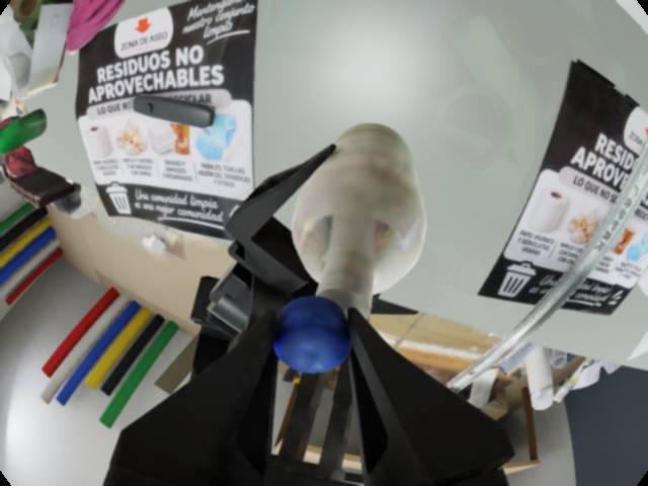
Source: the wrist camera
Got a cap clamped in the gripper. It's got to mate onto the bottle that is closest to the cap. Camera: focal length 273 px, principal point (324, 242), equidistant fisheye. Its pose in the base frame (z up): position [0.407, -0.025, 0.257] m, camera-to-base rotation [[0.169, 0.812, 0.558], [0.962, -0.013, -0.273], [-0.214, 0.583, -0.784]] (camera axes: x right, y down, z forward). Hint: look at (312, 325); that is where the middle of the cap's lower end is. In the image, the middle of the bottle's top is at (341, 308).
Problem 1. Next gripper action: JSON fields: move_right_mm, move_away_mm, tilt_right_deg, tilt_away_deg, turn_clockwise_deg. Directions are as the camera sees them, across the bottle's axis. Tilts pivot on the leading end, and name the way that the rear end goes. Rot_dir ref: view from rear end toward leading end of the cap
{"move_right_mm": 9.8, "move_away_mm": -4.1, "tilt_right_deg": -11, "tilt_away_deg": 20, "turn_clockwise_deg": 0}
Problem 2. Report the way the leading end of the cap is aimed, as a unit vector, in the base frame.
[0.25, -0.29, -0.92]
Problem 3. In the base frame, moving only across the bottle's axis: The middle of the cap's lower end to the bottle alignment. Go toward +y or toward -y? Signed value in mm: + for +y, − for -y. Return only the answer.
10.6
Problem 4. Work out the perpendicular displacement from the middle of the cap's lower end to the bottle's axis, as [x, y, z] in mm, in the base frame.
[-0.8, 10.6, 0.0]
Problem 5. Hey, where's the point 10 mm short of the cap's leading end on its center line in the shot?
(312, 340)
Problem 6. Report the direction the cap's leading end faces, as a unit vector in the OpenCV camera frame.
[-0.04, -0.33, 0.94]
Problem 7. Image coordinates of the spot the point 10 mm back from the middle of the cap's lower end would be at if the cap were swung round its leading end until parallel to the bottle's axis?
(306, 345)
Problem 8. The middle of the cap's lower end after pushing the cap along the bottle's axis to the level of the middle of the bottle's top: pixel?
(317, 308)
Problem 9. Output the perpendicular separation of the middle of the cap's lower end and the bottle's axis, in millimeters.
10.6
